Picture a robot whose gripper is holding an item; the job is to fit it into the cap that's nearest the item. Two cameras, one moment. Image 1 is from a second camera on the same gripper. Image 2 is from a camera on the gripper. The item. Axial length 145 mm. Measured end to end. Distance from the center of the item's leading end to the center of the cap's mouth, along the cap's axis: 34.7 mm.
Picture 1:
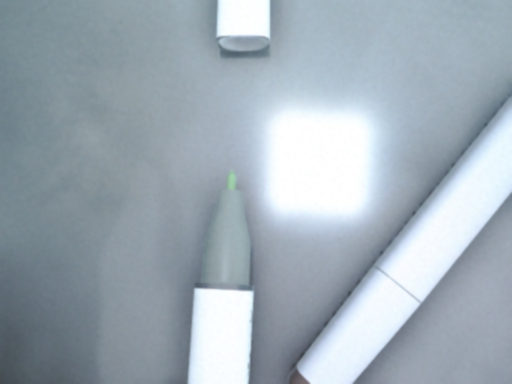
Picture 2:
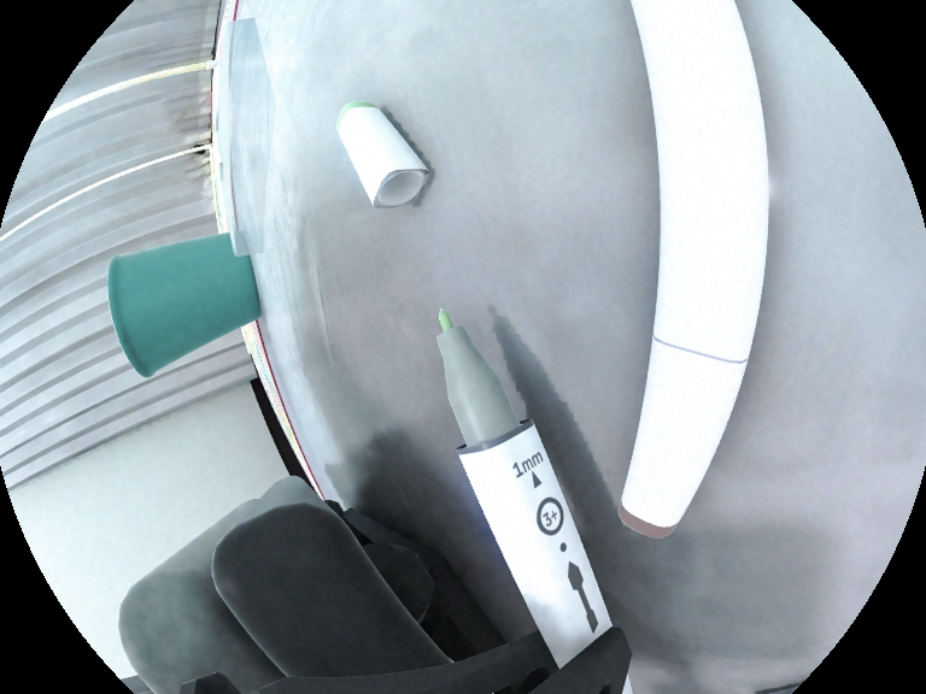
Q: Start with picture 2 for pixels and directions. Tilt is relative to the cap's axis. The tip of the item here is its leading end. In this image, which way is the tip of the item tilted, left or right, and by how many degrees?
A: Right, 6.3 degrees
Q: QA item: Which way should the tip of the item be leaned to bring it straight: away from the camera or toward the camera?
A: The tip should be leaned 2.7° toward the camera.
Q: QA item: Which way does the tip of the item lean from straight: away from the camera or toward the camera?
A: The tip leans 2.7° away from the camera.
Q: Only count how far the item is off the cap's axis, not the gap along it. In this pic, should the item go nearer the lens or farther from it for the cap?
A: Farther
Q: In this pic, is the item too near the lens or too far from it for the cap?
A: Too near
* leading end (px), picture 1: [232, 168]
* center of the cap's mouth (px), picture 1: [243, 44]
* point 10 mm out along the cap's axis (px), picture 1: [243, 80]
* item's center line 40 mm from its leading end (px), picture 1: [222, 327]
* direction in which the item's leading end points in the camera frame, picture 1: [0.05, -0.98, 0.17]
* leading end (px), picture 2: [440, 308]
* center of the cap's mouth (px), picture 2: [401, 189]
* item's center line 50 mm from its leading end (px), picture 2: [528, 517]
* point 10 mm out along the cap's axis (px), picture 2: [417, 215]
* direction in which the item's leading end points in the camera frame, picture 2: [-0.38, -0.91, 0.17]
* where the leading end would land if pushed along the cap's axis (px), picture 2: [377, 196]
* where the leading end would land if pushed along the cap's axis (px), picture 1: [234, 36]
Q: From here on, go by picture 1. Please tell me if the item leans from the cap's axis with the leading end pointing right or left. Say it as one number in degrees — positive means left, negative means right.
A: -2.5
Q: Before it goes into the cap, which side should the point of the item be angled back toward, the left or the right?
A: It should be angled back toward the left.
